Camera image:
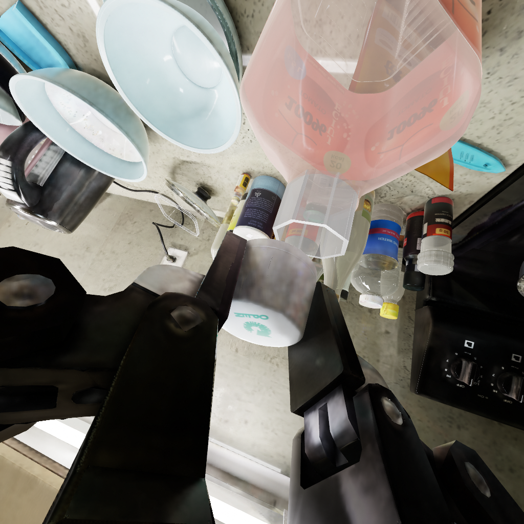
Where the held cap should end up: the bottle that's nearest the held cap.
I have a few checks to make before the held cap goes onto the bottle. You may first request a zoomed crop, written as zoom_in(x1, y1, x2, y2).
zoom_in(190, 150, 400, 360)
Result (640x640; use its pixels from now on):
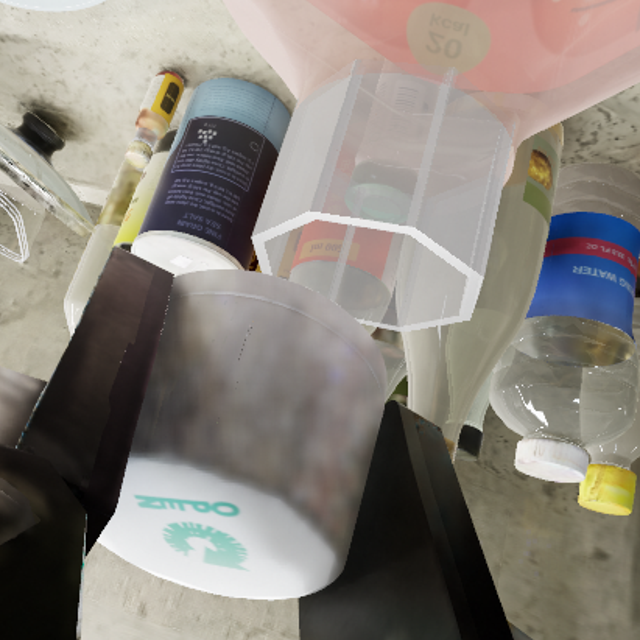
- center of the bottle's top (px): (361, 278)
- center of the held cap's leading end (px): (251, 366)
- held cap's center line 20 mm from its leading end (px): (210, 510)
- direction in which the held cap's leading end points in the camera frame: [0.25, -0.73, 0.64]
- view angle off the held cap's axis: 52°
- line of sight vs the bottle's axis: 63°
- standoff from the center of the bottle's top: 11 mm
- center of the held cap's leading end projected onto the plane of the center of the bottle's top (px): (276, 286)
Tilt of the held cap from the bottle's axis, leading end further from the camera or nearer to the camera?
further
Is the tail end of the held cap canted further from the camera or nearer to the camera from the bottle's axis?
nearer
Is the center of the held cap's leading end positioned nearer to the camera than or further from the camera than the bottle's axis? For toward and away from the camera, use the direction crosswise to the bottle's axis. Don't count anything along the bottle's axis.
further
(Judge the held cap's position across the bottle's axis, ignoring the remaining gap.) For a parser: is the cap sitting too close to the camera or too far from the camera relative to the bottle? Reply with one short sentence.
It is too far from the camera.
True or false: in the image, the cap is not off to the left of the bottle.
False
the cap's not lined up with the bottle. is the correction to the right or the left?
to the right
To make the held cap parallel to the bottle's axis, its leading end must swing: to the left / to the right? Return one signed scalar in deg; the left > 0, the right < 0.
-2
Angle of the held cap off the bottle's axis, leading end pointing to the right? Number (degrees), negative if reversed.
-2
